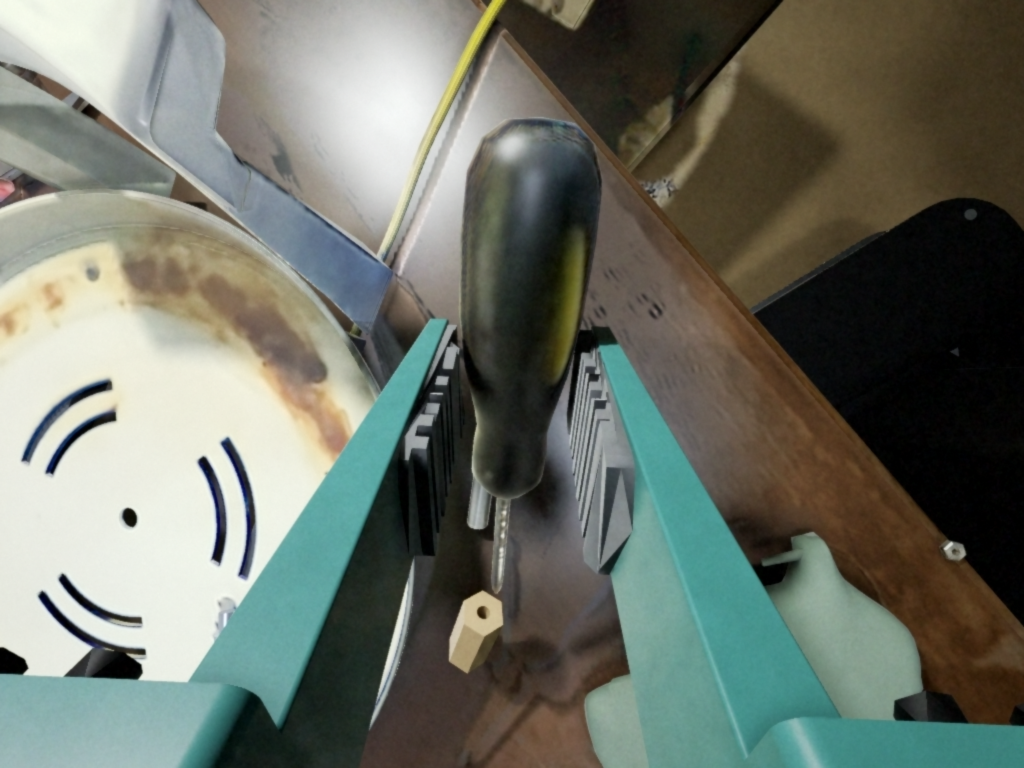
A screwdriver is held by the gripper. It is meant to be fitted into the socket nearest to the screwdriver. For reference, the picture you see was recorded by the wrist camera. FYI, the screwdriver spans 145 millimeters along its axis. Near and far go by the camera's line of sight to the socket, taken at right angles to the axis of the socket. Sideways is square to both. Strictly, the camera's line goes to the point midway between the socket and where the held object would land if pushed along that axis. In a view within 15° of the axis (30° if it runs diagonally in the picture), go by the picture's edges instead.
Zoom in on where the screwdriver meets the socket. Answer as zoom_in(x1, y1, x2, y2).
zoom_in(430, 520, 530, 620)
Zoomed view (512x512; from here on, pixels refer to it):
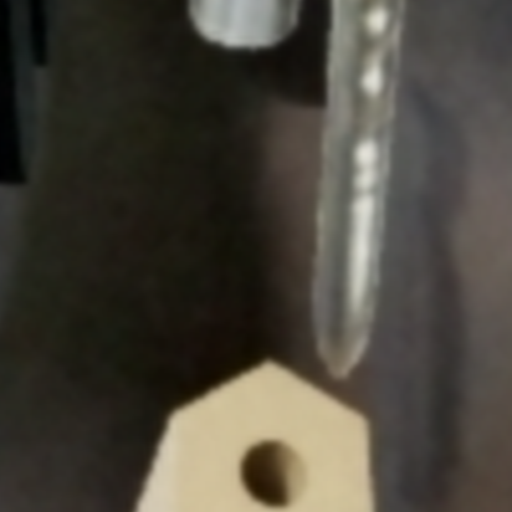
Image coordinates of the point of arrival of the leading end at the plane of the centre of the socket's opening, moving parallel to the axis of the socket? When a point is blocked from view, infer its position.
(303, 447)
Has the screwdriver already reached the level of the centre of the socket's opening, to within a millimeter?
No
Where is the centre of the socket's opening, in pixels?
(273, 473)
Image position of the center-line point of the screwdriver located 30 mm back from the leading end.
(367, 99)
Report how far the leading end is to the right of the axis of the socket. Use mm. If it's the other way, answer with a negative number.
1.2
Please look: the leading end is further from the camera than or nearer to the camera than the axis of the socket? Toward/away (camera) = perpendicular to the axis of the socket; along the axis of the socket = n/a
Further
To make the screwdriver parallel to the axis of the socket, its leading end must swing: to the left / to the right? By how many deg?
Left, 9.9°
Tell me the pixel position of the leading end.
(338, 369)
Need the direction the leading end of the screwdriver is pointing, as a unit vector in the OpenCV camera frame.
[-0.08, 0.84, 0.54]
